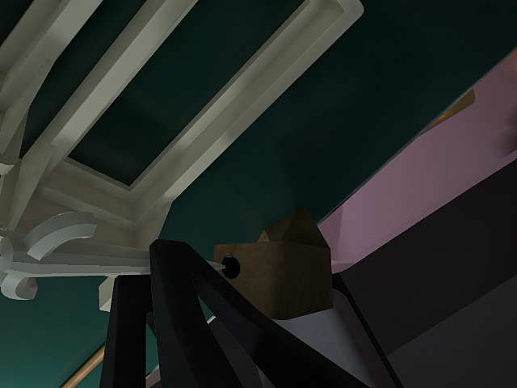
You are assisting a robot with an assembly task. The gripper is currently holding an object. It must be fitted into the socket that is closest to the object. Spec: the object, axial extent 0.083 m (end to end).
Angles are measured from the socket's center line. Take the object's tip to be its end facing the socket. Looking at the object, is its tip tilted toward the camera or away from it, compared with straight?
toward

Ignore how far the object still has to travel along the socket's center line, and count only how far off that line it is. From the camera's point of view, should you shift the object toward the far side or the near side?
The near side

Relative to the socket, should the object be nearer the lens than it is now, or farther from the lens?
Nearer
